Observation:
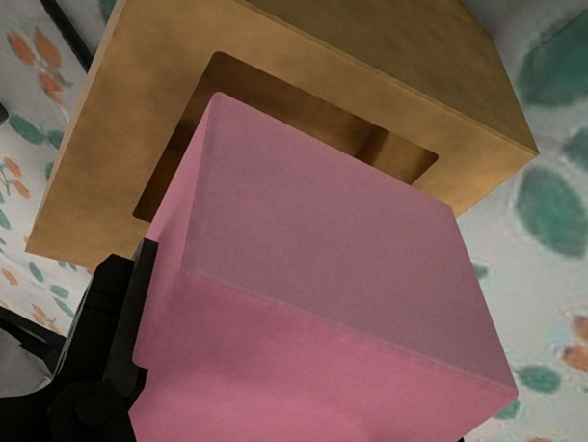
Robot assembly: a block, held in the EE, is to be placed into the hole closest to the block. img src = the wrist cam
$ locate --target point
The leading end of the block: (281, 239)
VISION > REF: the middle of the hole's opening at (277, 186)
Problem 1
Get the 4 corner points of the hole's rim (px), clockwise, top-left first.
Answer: (217, 49), (446, 156), (315, 274), (122, 214)
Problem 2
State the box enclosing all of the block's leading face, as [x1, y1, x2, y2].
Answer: [118, 87, 458, 341]
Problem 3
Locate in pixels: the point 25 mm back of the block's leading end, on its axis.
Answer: (280, 307)
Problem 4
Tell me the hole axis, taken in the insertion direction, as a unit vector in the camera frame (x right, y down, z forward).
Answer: [-0.03, -0.77, 0.63]
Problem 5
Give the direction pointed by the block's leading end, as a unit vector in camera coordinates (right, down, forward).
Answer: [-0.03, -0.65, 0.76]
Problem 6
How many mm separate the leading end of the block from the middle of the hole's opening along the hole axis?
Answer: 20.2 mm
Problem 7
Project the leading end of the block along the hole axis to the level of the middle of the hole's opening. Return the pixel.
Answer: (280, 186)
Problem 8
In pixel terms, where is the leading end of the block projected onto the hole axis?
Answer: (277, 239)
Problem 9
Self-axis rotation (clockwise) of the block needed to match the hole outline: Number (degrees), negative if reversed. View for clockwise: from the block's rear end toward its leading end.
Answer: 1
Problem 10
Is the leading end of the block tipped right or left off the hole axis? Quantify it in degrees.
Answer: 1° right
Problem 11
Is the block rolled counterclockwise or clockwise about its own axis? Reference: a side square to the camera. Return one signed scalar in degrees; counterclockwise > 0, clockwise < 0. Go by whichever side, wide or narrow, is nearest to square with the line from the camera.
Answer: -29
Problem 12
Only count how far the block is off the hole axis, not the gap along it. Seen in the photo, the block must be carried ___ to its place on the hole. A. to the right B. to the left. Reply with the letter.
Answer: B
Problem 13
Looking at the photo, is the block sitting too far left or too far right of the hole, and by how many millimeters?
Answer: Too far right, 1.0 mm
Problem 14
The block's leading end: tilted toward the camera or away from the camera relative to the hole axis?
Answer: away
